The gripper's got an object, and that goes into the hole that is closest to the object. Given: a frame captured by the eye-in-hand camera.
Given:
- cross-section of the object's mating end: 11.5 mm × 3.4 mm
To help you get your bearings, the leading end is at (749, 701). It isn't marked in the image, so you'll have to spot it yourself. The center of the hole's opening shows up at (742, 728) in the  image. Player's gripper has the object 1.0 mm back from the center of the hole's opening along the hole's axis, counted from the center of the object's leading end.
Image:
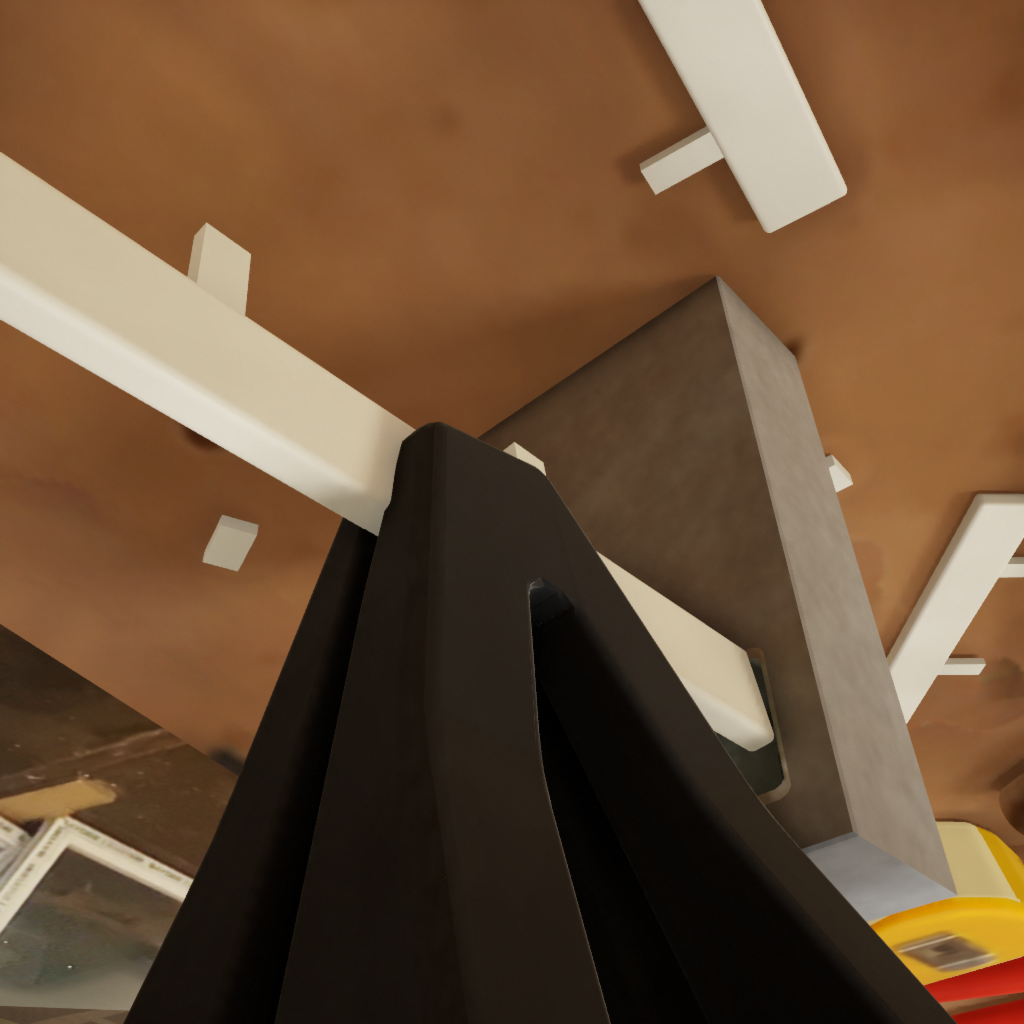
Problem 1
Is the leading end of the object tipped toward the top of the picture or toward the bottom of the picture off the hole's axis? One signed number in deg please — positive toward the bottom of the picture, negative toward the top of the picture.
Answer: -1

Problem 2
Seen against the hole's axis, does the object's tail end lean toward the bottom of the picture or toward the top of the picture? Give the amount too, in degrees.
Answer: 1° down

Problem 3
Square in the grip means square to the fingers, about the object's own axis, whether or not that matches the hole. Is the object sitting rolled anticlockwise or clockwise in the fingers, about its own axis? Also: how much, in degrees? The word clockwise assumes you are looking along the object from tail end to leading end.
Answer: 7° anticlockwise

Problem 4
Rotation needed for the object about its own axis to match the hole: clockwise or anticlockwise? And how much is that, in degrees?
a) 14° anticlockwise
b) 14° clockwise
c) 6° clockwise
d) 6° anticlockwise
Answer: c
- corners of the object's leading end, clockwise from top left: (722, 664), (748, 649), (779, 741), (751, 756)
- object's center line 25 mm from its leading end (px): (597, 606)
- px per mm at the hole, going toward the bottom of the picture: 9.5
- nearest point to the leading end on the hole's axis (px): (737, 725)
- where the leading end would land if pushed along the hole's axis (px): (754, 704)
